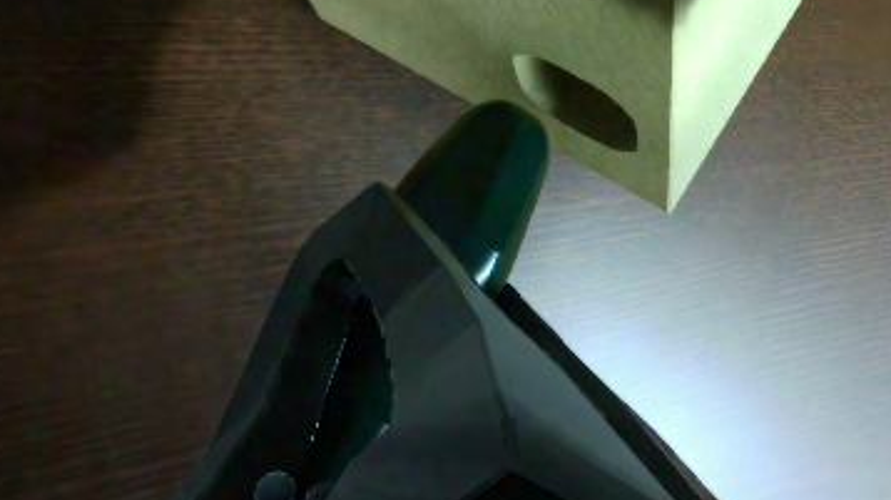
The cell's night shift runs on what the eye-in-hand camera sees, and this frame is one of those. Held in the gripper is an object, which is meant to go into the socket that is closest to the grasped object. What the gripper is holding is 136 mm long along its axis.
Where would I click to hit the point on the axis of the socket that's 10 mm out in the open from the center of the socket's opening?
(537, 160)

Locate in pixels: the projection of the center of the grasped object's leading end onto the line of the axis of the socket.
(564, 120)

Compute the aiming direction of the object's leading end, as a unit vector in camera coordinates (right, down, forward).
[0.44, -0.82, 0.37]

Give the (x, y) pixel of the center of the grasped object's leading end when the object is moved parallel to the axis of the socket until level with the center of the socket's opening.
(531, 95)

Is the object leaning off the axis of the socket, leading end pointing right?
no

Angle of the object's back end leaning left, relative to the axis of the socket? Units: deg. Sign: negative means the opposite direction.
-5

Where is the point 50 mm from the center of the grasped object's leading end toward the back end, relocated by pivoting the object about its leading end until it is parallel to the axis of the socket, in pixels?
(316, 402)

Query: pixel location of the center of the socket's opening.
(575, 104)

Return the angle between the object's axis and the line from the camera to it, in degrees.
69°

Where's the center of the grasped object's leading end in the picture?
(521, 110)

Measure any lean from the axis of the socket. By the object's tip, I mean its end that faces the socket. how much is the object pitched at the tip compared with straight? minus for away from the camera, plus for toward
-5°

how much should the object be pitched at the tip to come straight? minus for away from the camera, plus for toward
+5°

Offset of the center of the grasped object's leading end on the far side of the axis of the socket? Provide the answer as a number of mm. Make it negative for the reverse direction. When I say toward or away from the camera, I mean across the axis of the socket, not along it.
8.3

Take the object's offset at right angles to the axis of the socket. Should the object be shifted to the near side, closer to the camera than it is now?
Yes
